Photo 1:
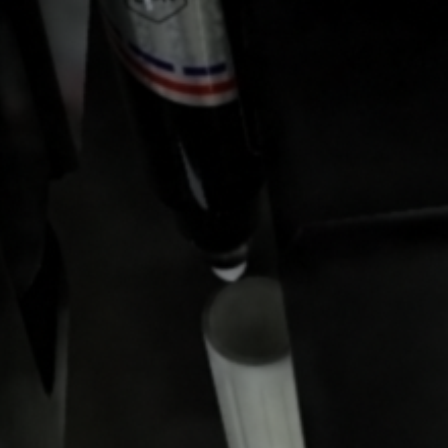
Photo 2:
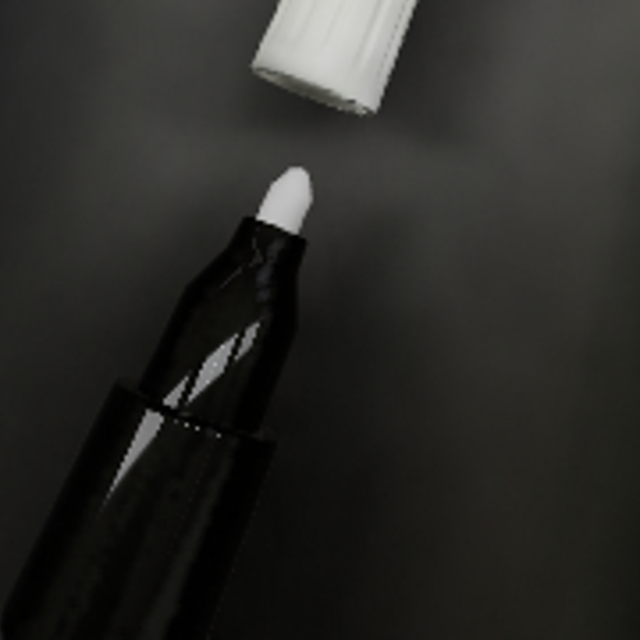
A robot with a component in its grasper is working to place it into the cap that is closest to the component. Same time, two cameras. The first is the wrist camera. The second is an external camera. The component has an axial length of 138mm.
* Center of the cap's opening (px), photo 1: (255, 315)
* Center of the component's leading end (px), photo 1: (231, 275)
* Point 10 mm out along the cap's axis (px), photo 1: (243, 253)
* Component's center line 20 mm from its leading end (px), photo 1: (208, 165)
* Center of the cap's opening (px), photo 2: (312, 93)
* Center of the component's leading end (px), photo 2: (302, 168)
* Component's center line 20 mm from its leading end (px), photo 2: (204, 394)
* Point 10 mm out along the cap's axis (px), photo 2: (273, 190)
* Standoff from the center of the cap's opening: 7.1 mm
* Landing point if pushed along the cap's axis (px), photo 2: (329, 98)
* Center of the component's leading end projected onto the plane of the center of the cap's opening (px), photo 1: (240, 319)
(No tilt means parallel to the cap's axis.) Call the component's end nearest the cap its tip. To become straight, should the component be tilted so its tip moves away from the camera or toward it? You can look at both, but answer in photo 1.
It should be tilted so its tip moves toward the camera.
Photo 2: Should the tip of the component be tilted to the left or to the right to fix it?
The tip should be tilted to the left.
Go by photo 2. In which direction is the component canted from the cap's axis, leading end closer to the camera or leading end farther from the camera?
Farther
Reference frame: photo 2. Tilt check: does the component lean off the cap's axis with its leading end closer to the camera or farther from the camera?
Farther
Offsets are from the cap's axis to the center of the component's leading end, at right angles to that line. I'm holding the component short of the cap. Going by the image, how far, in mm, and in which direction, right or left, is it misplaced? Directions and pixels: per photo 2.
1.8 mm, right
